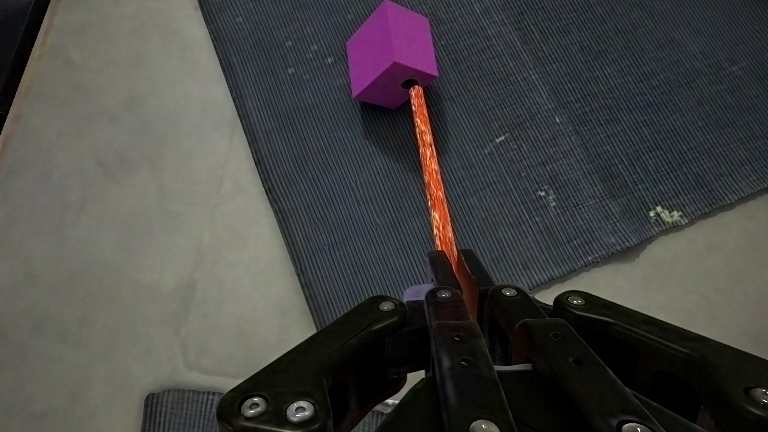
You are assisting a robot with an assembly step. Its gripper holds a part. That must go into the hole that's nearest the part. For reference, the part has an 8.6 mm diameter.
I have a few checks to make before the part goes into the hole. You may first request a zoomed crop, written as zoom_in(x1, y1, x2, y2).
zoom_in(360, 50, 460, 150)
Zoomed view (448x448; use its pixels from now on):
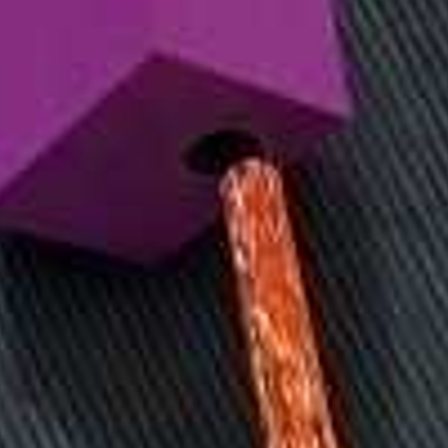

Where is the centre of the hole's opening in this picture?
(222, 153)

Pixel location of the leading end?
(250, 184)

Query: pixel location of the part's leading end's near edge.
(246, 158)

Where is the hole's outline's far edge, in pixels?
(226, 175)

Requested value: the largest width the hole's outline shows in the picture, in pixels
83

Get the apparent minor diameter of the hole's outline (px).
44

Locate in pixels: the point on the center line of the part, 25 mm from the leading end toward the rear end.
(269, 284)

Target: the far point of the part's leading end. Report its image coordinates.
(254, 209)

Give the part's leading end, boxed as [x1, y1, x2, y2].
[220, 158, 279, 210]

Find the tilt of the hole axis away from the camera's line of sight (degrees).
60

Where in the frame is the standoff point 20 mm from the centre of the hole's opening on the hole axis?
(241, 274)

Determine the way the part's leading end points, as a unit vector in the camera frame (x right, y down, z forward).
[-0.05, -0.75, 0.66]

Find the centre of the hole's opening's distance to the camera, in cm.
28.7 cm

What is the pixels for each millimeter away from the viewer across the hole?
3.5

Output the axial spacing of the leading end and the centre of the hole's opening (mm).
9

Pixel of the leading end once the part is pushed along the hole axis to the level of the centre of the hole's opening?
(241, 130)

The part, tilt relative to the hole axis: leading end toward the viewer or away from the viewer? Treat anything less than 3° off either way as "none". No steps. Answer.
Away

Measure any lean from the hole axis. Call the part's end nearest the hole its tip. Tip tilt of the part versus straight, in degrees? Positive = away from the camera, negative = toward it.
+28°

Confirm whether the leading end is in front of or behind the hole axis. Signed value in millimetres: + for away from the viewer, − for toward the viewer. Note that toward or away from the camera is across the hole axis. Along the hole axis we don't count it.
-5

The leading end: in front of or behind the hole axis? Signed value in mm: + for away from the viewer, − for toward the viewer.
-5

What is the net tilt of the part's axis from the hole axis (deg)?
28
